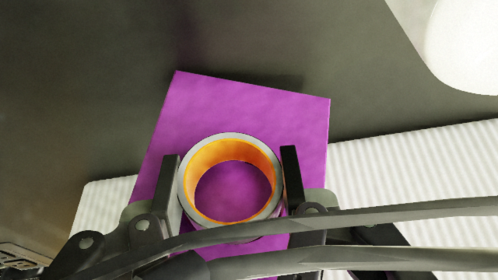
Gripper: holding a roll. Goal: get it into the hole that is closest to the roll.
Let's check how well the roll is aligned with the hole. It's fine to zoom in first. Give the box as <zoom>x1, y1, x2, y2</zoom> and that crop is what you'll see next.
<zoom>130, 60, 350, 280</zoom>
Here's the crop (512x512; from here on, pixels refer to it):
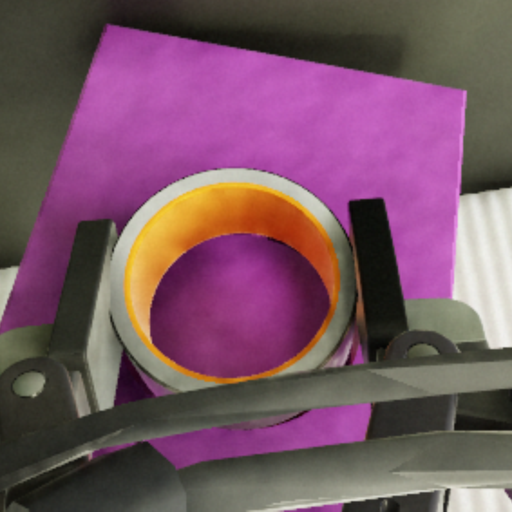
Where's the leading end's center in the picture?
(240, 316)
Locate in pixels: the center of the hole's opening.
(239, 309)
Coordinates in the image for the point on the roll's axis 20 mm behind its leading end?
(236, 283)
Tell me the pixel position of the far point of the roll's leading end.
(253, 213)
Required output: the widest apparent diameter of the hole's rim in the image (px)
249 px
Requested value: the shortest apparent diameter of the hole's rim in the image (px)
223 px
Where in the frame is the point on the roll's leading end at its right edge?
(354, 329)
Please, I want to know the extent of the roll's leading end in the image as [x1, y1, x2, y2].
[127, 214, 354, 430]
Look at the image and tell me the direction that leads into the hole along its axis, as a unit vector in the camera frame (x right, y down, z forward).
[-0.09, 0.53, 0.84]
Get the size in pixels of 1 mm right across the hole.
4.7
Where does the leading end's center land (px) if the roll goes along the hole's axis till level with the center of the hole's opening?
(239, 323)
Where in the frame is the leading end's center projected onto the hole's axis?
(240, 302)
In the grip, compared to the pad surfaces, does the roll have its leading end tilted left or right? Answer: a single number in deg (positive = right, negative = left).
-2
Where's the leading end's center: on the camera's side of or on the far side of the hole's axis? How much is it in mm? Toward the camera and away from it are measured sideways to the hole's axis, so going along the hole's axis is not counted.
Camera's side, 3 mm
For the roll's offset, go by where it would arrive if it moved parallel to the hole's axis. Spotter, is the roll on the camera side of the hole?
Yes
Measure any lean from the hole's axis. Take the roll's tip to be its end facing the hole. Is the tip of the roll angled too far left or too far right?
Too far right
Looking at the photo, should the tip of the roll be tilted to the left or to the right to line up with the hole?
To the left.
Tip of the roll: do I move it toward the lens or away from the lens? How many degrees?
Toward the lens, 7°
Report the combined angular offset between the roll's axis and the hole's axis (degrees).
8 degrees
